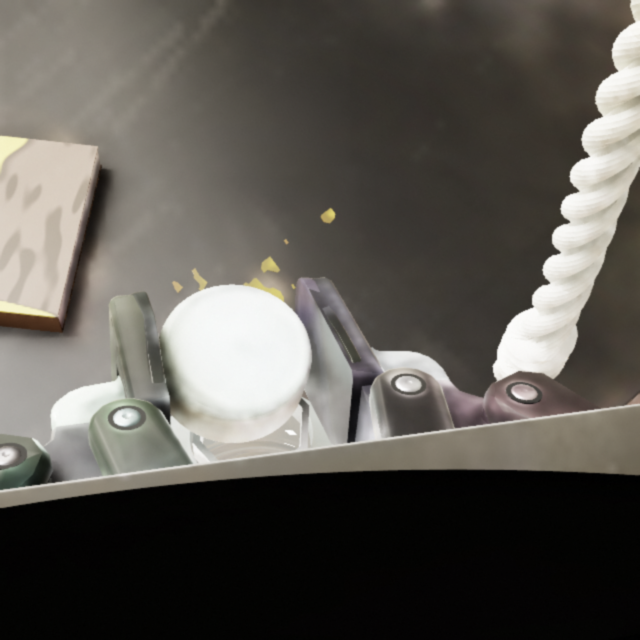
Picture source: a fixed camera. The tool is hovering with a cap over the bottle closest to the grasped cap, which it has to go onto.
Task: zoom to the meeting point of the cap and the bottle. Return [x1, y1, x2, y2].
[60, 220, 380, 540]
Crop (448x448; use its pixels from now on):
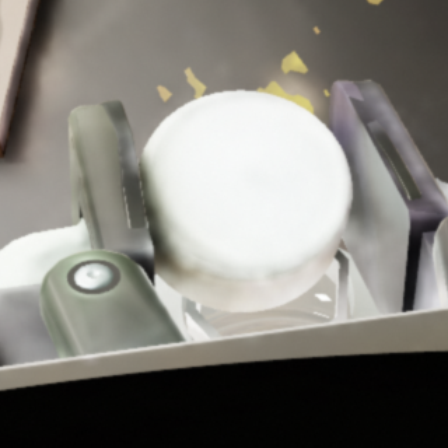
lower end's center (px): [239, 217]
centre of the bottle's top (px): [268, 284]
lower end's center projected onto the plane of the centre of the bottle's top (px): [239, 227]
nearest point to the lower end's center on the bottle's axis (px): [268, 275]
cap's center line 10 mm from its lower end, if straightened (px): [238, 185]
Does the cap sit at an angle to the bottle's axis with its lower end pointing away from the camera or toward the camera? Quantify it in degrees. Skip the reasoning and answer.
toward, 1°
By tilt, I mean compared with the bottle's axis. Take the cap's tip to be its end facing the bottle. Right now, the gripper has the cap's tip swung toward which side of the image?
Left
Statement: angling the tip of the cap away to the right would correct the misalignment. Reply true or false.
true
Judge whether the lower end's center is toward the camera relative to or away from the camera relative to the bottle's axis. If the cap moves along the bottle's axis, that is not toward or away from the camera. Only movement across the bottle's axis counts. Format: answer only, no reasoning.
away
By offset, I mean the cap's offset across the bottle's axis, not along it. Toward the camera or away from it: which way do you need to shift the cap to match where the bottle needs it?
Toward
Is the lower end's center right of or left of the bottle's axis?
left
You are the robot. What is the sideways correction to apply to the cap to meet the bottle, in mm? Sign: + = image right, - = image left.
+4 mm
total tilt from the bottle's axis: 5°
